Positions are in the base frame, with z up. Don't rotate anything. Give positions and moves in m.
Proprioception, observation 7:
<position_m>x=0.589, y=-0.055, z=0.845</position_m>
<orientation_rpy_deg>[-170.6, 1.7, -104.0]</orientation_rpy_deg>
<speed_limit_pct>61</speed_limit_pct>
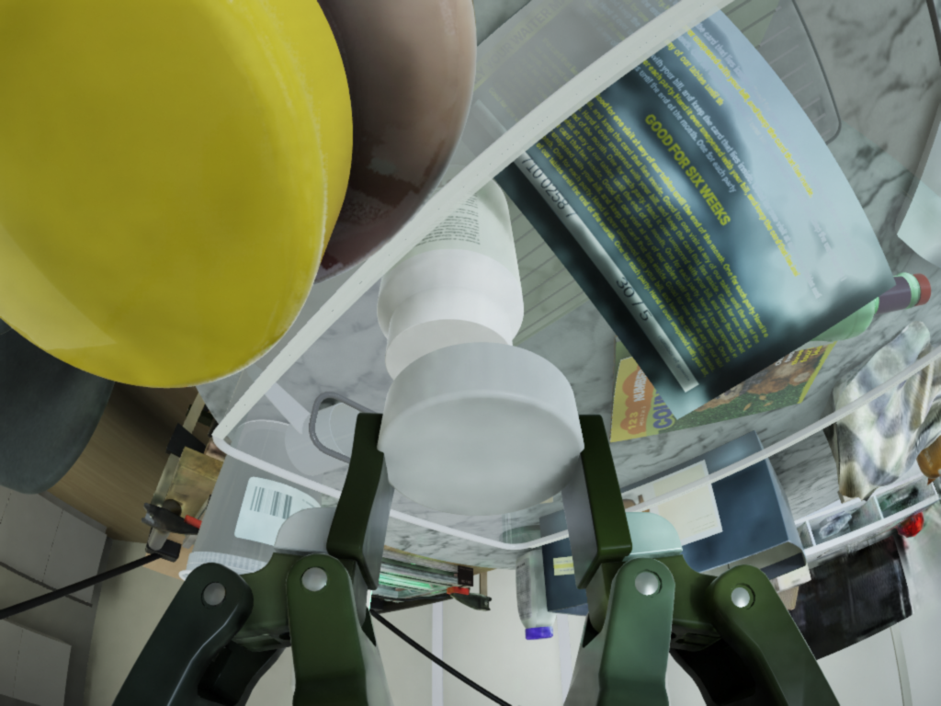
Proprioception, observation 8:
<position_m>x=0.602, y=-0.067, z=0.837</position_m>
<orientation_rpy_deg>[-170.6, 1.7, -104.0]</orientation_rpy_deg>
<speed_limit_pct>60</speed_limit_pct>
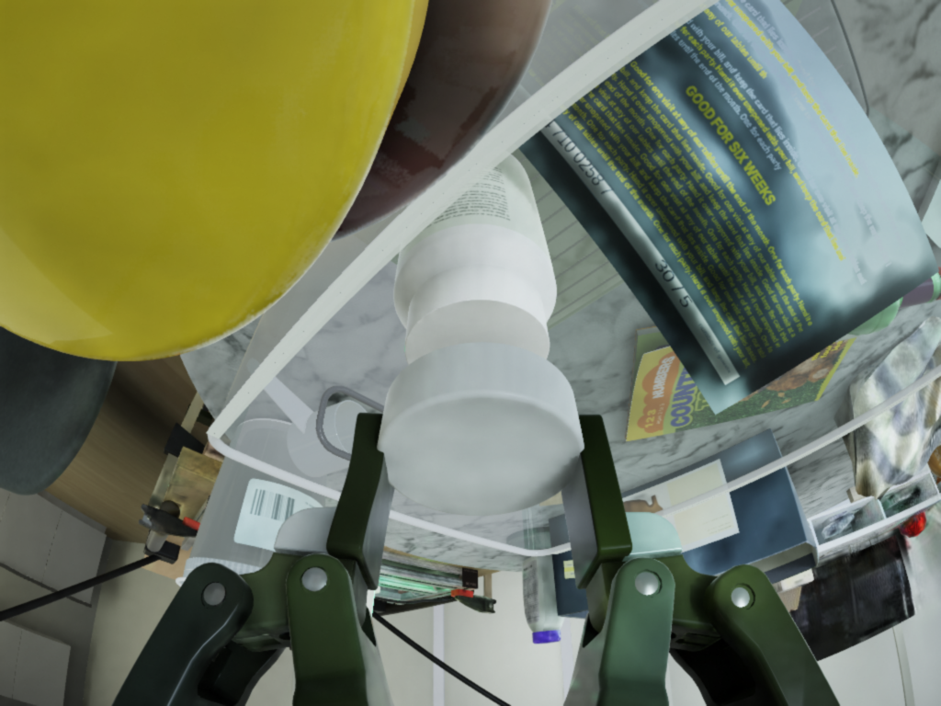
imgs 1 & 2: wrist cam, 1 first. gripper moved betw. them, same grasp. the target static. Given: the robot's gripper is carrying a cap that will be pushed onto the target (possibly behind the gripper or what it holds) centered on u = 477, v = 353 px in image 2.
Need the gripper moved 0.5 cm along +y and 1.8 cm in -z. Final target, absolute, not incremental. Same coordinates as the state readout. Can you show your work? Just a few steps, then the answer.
Now at x=0.602, y=-0.067, z=0.837
Move by x=0.000, y=0.005, z=-0.018
x: 0.602 + 0.000 = 0.602
y: -0.067 + 0.005 = -0.062
z: 0.837 - 0.018 = 0.819
Answer: x=0.602, y=-0.062, z=0.819
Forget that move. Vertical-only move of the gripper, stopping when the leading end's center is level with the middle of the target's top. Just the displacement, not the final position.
x=0.000, y=0.000, z=-0.022
